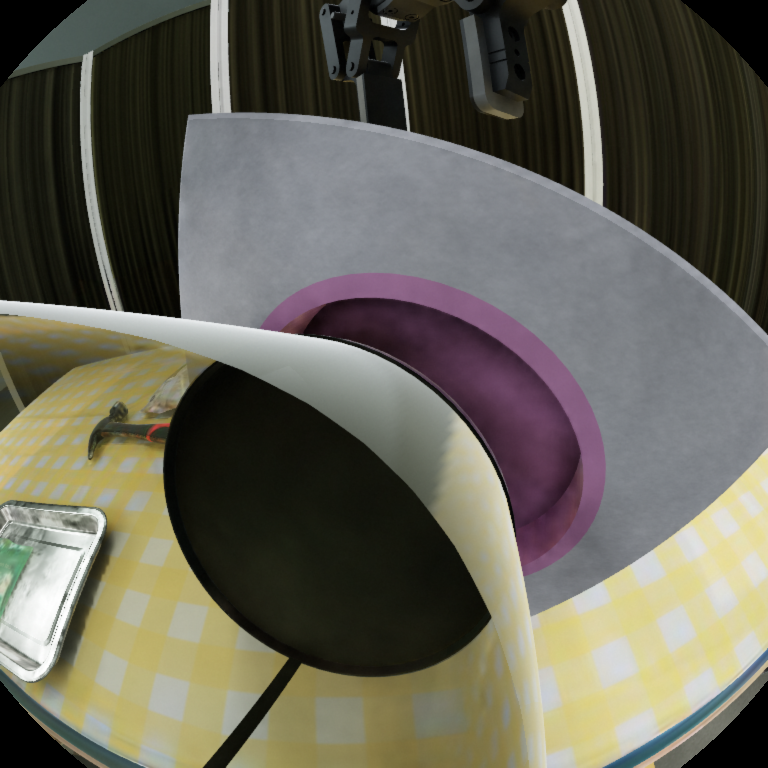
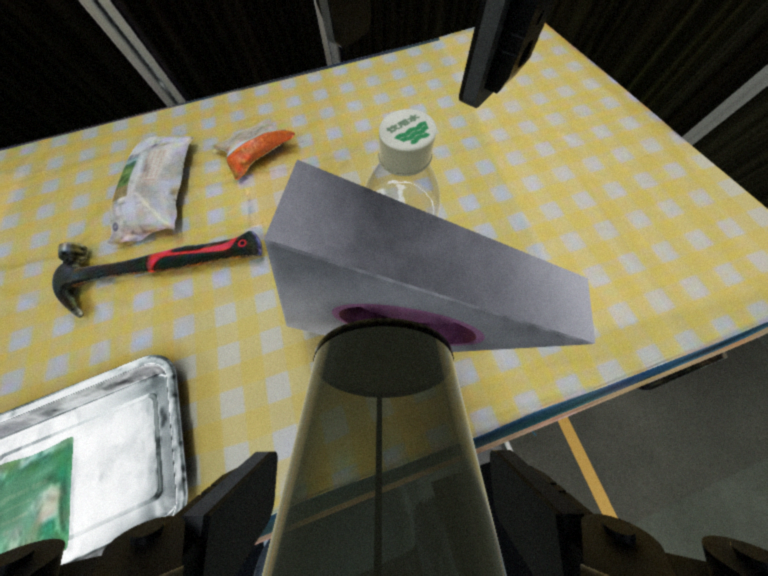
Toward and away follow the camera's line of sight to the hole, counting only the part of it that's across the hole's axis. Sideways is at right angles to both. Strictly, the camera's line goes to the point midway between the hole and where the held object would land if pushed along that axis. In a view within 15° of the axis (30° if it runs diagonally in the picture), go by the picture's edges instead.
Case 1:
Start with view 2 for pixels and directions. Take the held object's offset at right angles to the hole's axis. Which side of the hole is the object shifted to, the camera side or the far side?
The far side, 1.4 mm.
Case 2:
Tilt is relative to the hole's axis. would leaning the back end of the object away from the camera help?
yes
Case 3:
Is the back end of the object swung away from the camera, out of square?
No
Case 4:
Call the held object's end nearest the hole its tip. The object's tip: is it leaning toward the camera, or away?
away
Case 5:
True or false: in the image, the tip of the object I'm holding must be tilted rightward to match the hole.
True
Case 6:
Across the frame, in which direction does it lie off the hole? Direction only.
left
